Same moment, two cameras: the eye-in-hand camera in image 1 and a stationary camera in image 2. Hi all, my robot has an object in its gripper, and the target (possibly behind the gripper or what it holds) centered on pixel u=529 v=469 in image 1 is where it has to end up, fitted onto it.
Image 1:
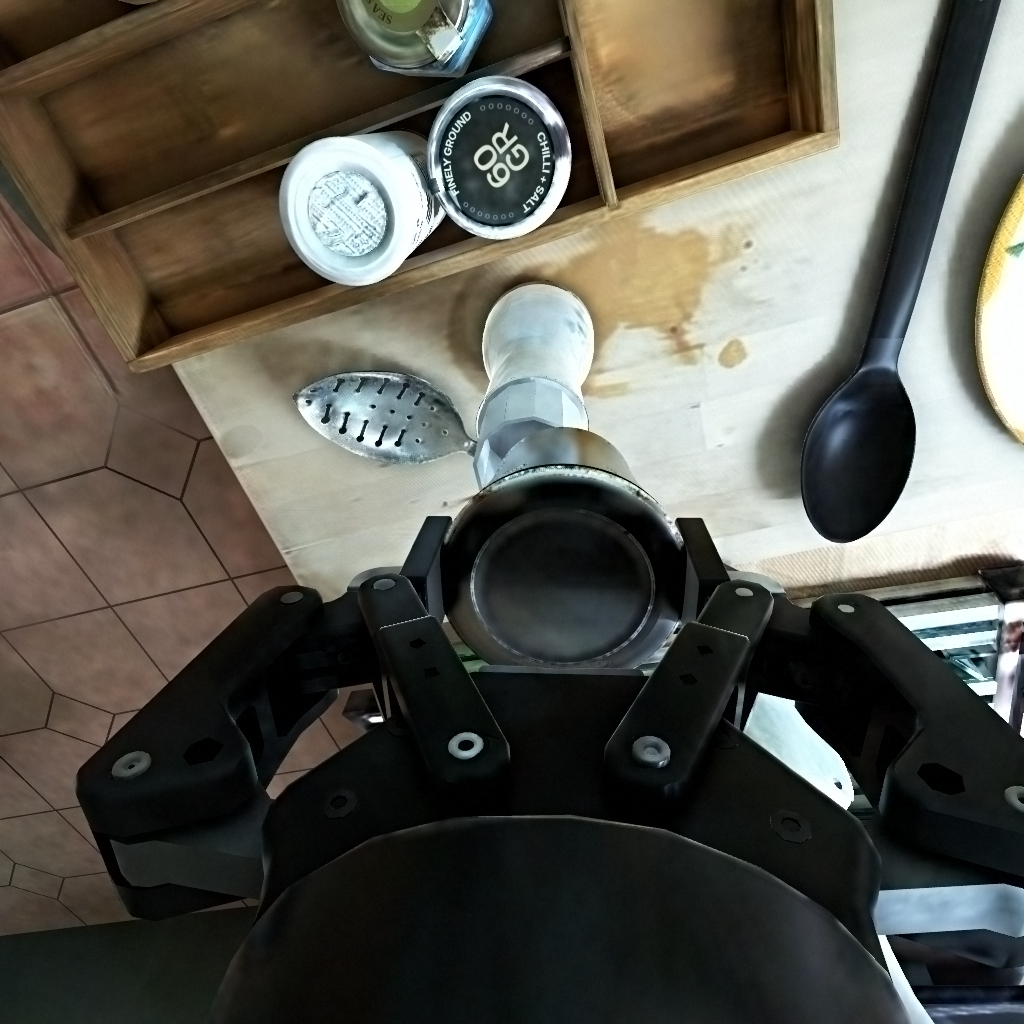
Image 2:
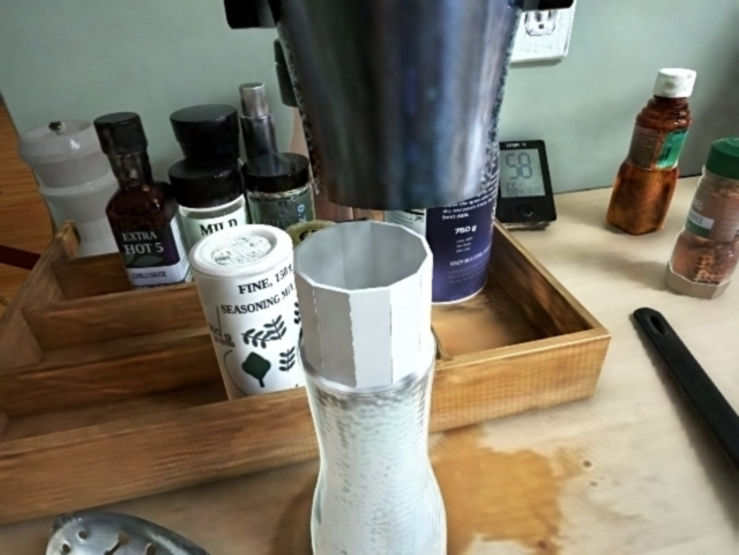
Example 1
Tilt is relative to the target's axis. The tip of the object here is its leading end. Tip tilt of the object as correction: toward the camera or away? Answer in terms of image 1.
As correction, the tip should be tilted 6° toward the camera.
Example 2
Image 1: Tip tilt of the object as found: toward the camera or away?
As found, the tip is tilted 6° away from the camera.
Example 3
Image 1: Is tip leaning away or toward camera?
away
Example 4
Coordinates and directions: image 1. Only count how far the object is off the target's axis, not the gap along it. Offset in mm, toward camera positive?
1.8 mm
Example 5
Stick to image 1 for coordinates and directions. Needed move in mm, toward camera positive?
-1.8 mm
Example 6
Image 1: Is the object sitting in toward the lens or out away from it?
in
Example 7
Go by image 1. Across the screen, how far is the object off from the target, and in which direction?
12.0 mm to the right
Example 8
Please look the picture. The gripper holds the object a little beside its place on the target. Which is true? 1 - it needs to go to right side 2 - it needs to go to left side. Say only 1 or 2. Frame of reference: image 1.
2
